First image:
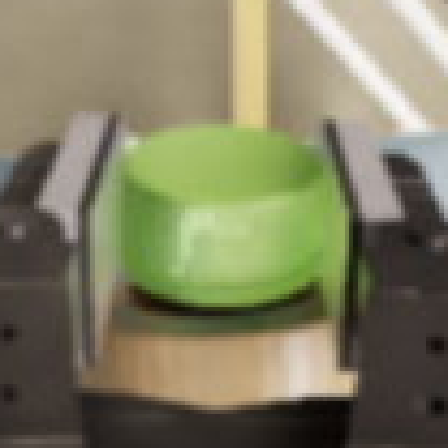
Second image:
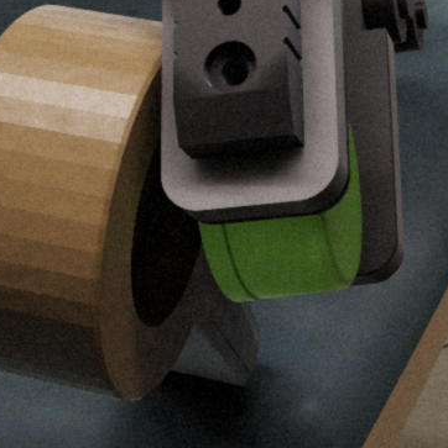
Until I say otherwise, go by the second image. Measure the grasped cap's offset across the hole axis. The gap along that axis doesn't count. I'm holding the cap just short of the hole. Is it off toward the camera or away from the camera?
It's off away from the camera.

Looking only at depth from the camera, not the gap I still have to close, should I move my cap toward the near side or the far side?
Toward the near side.

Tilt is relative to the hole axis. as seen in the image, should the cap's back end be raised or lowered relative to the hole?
it should be lowered.

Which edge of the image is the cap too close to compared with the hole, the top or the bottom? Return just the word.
top

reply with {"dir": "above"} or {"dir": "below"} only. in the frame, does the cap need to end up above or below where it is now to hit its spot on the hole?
{"dir": "below"}
